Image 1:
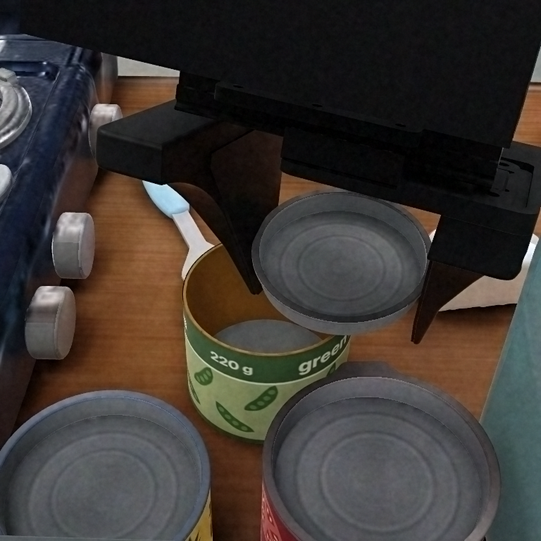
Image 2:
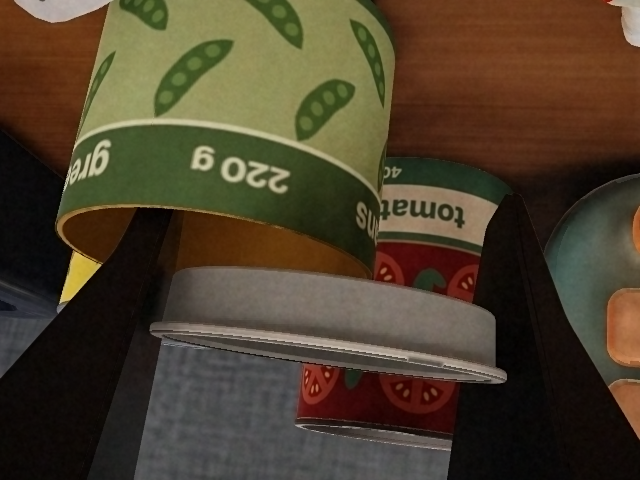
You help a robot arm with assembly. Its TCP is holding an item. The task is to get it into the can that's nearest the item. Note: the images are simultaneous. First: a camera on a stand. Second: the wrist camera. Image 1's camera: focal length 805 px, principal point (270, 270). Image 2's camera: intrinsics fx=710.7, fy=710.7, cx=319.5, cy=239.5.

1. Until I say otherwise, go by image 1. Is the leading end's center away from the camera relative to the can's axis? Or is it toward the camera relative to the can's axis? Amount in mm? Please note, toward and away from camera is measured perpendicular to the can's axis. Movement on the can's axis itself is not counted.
away, 5.6 mm

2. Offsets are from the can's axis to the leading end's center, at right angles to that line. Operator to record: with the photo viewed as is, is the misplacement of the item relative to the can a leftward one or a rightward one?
Rightward

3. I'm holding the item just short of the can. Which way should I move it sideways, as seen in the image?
Left.

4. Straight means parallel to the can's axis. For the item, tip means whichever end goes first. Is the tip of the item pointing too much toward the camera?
No

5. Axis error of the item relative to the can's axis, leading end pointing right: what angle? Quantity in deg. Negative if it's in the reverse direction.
+1

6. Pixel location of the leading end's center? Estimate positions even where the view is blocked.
(340, 270)

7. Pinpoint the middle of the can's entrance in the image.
(269, 289)

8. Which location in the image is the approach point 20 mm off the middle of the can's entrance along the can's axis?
(270, 248)

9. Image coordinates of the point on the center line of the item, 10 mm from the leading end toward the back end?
(342, 251)

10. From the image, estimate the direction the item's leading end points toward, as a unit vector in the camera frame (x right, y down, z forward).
[0.01, 0.66, 0.75]

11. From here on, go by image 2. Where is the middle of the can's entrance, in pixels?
(217, 262)

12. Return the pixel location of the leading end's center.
(332, 300)

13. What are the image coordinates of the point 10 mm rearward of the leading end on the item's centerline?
(325, 354)

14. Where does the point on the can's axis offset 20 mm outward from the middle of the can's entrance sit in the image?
(198, 361)

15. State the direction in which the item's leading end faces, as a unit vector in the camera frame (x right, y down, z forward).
[0.13, -0.97, 0.21]

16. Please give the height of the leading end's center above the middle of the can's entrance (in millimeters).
6.7 mm

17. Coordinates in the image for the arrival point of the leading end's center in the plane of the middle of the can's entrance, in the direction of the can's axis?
(337, 265)

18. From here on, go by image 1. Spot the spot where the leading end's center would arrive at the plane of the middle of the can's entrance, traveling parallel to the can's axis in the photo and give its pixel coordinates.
(339, 283)
